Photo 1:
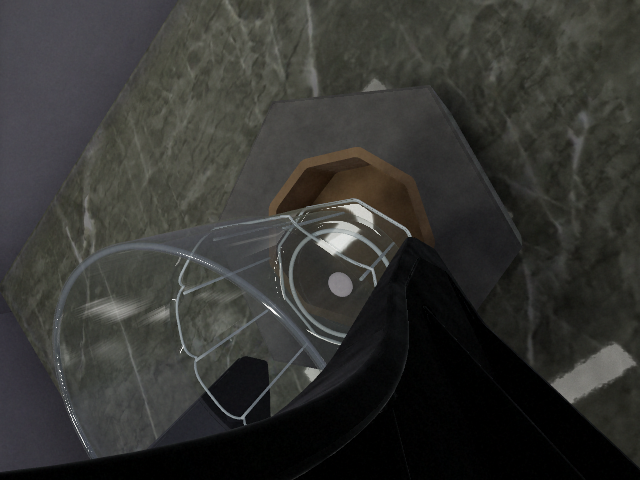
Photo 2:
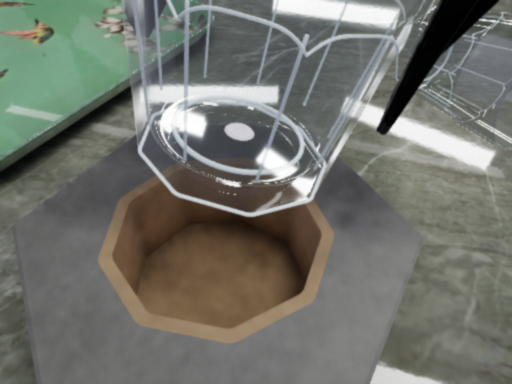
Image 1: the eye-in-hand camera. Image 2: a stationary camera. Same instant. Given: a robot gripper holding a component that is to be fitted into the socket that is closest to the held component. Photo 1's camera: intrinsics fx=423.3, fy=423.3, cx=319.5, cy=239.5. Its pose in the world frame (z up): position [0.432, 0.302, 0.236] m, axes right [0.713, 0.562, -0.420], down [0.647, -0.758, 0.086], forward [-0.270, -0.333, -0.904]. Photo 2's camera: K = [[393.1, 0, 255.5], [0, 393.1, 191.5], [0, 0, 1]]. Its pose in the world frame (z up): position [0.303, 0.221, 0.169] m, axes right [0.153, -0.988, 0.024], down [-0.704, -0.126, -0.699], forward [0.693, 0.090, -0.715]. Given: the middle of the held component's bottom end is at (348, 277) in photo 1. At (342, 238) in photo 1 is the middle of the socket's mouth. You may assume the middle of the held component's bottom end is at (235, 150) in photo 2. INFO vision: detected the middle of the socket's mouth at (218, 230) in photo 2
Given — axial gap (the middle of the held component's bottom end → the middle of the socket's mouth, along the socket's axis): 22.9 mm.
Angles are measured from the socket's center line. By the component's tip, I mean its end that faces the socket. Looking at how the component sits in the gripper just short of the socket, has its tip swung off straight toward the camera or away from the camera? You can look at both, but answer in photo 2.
Its tip has swung 4° toward the camera.
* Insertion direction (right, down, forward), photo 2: [-0.02, 0.70, 0.71]
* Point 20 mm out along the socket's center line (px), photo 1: (324, 242)
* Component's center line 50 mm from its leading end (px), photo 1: (283, 338)

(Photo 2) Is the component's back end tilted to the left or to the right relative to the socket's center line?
Right

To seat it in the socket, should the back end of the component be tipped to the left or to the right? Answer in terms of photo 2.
left
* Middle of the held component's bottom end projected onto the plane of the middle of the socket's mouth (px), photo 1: (366, 268)
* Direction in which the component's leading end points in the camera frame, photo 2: [-0.21, 0.74, 0.64]

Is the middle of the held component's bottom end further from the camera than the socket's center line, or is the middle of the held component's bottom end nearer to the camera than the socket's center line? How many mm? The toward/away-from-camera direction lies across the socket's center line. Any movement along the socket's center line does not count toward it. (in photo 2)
Further, 16.0 mm

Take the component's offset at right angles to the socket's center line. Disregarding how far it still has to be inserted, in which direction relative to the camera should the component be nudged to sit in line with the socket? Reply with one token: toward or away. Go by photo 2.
toward
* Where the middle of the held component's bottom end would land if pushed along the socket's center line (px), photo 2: (236, 197)
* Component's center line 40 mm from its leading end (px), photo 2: (260, 34)
